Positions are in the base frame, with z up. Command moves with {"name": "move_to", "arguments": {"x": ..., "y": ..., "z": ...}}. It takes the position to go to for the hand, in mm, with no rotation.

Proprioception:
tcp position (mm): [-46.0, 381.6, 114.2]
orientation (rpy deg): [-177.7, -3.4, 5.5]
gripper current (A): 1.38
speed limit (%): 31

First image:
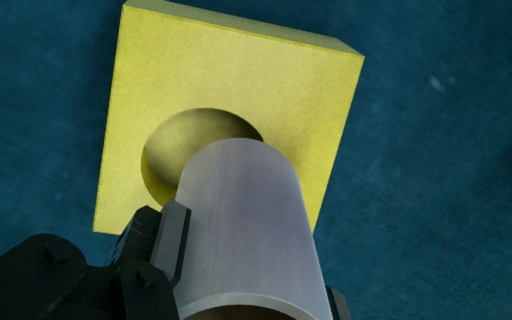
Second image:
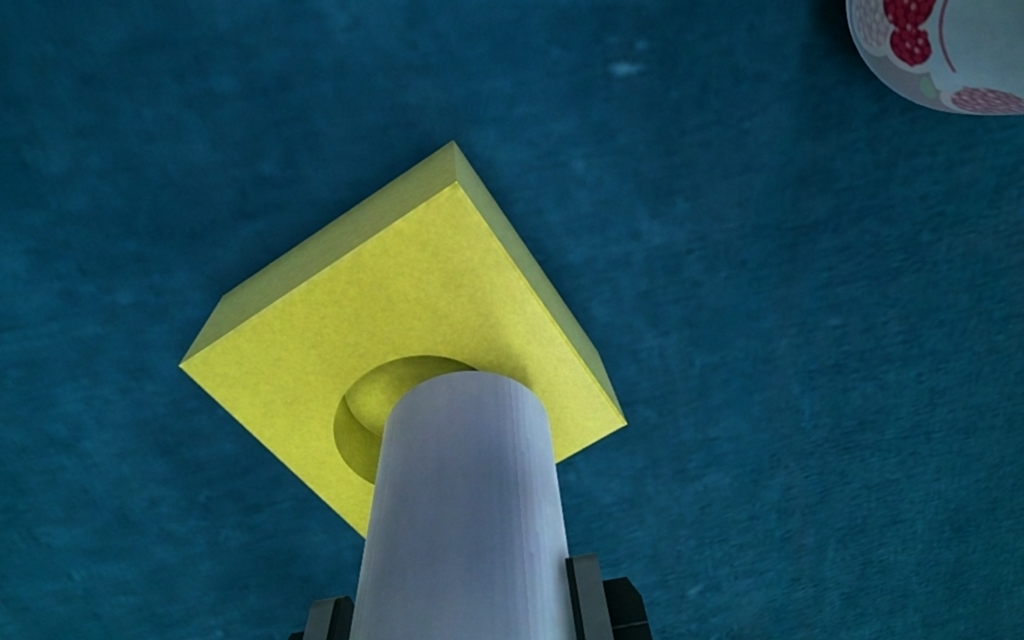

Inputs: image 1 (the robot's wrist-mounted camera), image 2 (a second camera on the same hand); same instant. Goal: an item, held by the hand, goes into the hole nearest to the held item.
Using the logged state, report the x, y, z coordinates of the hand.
[-46.0, 381.6, 114.2]
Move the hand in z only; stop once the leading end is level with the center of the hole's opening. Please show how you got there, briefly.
Now at [-46.0, 381.6, 114.2]
Move by [0.0, 0.0, -11.1]
x: -46.0 + 0.0 = -46.0
y: 381.6 + 0.0 = 381.6
z: 114.2 - 11.1 = 103.1
Answer: {"name": "move_to", "arguments": {"x": -46.0, "y": 381.6, "z": 103.1}}
